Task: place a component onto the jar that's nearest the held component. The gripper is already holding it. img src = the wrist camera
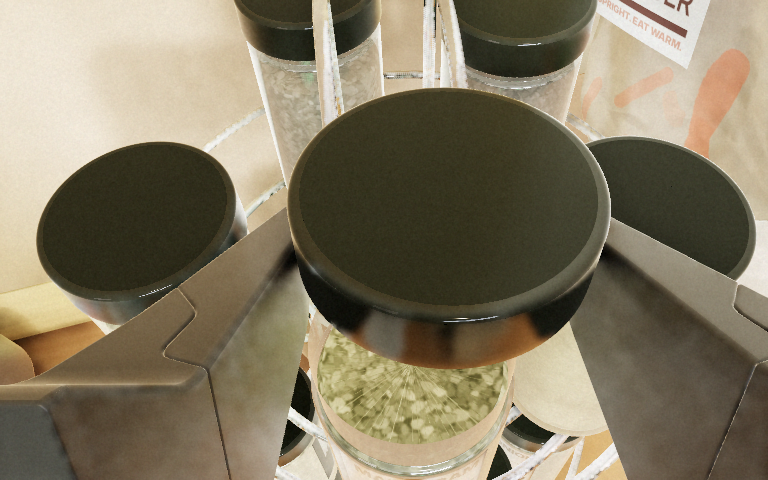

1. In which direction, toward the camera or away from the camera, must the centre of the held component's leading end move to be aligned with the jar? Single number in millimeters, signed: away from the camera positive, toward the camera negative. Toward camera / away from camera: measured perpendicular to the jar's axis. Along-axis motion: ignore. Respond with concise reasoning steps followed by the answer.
Bottom at (442, 239), jar at (411, 362)
Gap along the axis ≈ 41.8 mm
Pushed straight on, it lands at (436, 352)
Its miss has a component of 10.3 px away from the camera
Scale that way ≈ 4.47 px/mm
Offset = 10.3 / 4.47 = 2.3 mm
Final answer: -2.3
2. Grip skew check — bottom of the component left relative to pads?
No
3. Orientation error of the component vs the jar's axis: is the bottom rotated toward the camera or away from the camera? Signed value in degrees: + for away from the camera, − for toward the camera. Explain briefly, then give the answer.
Bottom at (442, 239)
10 mm back along its center line: (445, 193)
If it were straight, that would be at (444, 198)
The difference has a component of 5.0 px away from the camera
At about 5.56 px/mm, that's 5.0 / 5.56 = 0.9 mm
Its top leans asin(0.9 / 10) = 5° that way, so its bottom points toward the camera
Final answer: -5
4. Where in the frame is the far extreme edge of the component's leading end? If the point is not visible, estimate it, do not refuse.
(441, 141)
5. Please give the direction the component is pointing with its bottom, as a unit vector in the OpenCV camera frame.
[0.03, 0.64, 0.77]
